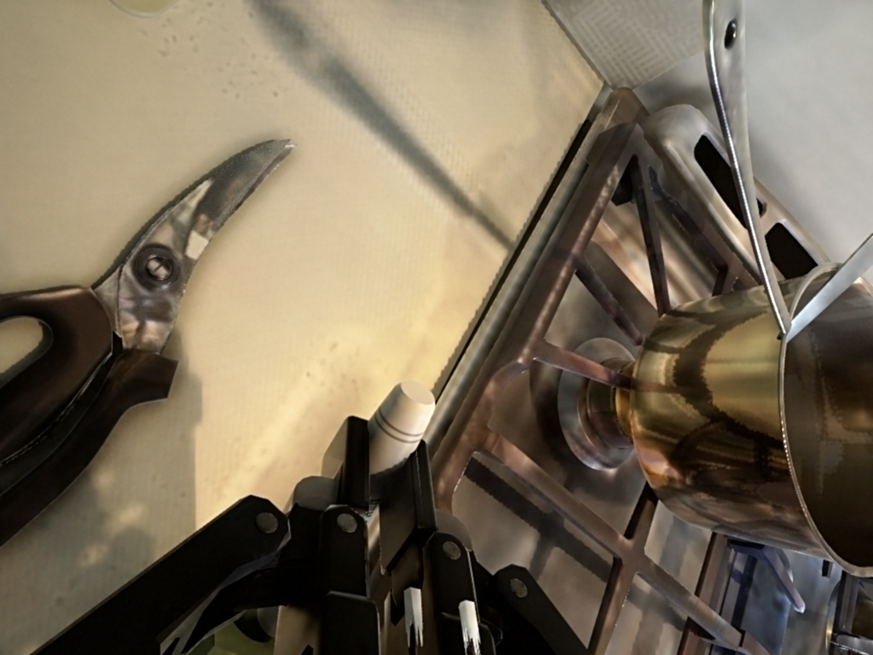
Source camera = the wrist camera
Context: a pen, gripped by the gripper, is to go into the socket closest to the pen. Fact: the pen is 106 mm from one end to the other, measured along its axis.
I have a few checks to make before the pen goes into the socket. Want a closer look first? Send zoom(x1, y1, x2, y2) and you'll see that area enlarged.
zoom(210, 525, 340, 655)
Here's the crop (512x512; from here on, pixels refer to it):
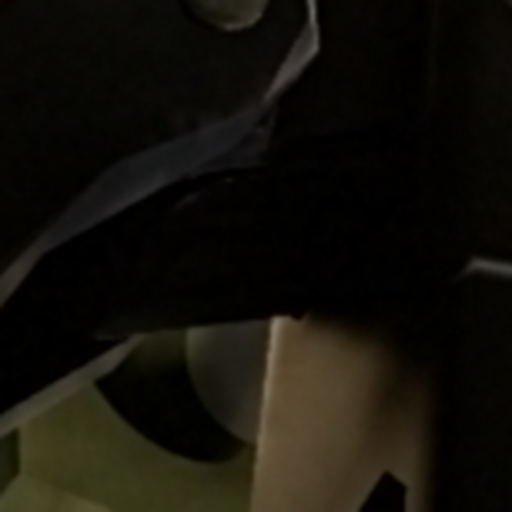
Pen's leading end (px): (282,356)
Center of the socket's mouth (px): (166,377)
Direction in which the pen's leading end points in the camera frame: [-0.47, 0.80, 0.37]
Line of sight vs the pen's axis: 38°
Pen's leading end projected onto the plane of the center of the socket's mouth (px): (232,418)

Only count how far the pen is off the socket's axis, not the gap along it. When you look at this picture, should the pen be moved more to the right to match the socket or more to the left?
left

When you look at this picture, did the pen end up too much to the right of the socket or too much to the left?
right

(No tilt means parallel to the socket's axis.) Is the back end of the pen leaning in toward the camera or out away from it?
toward

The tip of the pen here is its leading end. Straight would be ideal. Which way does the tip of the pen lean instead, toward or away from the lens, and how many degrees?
Away from the lens, 26°

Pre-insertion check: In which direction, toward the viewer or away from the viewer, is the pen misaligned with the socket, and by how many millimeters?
Away from the viewer, 2.3 mm

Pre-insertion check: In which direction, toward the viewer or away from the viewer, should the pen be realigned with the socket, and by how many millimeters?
Toward the viewer, 2.3 mm

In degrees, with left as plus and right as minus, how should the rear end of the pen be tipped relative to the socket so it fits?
-6°

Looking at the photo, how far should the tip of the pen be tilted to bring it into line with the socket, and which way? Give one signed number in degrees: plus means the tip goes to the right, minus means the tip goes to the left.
-6°
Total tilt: 27°
